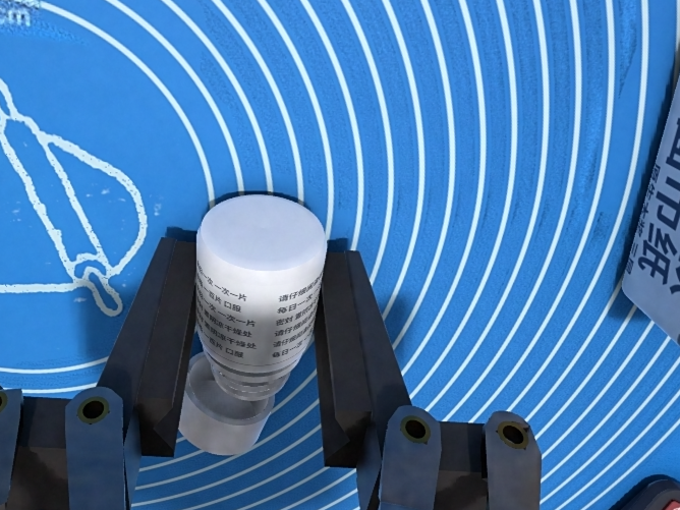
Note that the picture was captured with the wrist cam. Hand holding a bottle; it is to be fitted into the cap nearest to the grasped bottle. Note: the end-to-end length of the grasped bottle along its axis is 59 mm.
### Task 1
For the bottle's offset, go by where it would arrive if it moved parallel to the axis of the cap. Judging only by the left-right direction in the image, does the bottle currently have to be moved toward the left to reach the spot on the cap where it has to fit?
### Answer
Yes

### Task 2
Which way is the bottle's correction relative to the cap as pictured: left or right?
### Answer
Left

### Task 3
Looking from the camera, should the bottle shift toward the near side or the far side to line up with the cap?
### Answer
Near side

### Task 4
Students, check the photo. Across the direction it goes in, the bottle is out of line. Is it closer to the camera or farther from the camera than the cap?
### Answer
Farther

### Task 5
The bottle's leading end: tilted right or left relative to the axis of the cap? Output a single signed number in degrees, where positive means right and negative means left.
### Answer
12

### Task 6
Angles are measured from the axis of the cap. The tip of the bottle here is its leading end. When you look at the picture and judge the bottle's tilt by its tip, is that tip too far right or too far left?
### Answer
The tip is too far right.

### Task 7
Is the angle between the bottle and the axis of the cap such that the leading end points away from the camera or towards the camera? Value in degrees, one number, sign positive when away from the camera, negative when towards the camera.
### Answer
13

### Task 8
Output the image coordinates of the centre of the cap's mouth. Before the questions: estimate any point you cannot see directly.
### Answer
(229, 383)

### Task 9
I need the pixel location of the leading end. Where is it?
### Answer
(250, 368)

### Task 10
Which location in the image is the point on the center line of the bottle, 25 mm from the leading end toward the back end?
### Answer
(255, 314)

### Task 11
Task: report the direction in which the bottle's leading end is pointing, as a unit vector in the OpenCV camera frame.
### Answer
[-0.08, 0.85, 0.52]

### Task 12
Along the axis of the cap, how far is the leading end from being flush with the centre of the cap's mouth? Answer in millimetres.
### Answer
7 mm

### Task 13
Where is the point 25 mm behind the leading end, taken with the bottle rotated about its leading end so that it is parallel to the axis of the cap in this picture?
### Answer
(276, 309)

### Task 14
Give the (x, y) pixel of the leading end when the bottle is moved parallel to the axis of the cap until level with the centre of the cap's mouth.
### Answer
(244, 383)
